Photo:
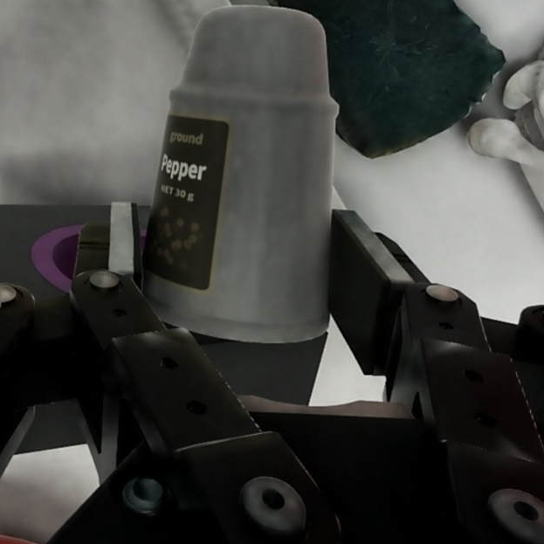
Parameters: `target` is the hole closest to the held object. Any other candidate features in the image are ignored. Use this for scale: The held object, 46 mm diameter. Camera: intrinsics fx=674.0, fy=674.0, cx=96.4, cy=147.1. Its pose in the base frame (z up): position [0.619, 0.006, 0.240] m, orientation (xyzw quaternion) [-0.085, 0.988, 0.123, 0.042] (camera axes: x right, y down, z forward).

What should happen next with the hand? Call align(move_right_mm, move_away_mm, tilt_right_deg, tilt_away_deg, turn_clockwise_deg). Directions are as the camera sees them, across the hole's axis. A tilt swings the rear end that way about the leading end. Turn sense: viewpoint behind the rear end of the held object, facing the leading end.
align(-26.0, 25.1, 6, -9, 0)

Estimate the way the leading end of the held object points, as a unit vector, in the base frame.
[-0.08, 0.98, 0.17]

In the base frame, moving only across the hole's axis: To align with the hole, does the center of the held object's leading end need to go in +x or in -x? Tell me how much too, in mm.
+x, 23.4 mm

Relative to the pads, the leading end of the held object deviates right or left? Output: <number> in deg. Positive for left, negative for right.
3

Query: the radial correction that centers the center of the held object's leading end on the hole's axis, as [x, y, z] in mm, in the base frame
[23.4, 0.0, -27.5]

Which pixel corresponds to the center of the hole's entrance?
(134, 264)

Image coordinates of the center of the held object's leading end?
(228, 307)

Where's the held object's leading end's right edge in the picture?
(327, 321)

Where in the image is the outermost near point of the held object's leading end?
(229, 340)

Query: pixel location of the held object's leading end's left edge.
(134, 294)

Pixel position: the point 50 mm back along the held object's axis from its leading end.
(251, 100)

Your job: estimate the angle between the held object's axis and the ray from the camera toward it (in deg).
73°

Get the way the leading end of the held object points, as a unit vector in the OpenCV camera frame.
[-0.09, 0.99, 0.08]

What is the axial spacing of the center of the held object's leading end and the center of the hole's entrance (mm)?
5.7 mm

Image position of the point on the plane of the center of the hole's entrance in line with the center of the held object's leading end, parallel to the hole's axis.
(223, 328)

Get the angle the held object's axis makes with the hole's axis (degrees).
11°
